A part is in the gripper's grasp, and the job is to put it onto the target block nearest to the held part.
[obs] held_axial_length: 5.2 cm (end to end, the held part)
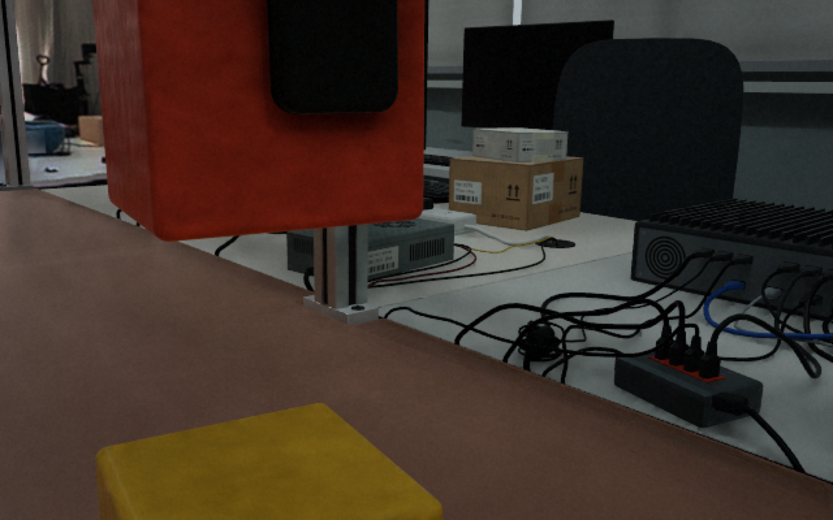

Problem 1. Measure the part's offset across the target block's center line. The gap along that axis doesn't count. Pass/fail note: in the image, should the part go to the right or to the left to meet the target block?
To the left

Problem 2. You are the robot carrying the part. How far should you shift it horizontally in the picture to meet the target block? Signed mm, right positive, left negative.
-1.4 mm

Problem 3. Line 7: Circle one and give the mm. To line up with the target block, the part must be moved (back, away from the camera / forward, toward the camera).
Forward, toward the camera, 29.2 mm

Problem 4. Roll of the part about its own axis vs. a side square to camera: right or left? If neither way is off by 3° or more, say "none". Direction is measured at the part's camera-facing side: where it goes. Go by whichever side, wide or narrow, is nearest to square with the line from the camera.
right

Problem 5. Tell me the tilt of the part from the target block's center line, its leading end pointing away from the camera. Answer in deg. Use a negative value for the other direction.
0

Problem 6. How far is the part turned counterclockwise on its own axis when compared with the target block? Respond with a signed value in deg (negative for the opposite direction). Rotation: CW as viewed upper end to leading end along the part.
-1

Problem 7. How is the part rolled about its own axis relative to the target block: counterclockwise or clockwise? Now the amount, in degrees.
clockwise, 1°
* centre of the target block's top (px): (259, 471)
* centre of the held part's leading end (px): (258, 212)
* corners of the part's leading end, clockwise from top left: (108, 205), (324, 191), (426, 220), (158, 245)

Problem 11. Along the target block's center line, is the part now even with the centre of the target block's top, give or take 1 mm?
no
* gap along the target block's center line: 42.5 mm
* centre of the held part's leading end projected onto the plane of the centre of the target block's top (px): (264, 406)
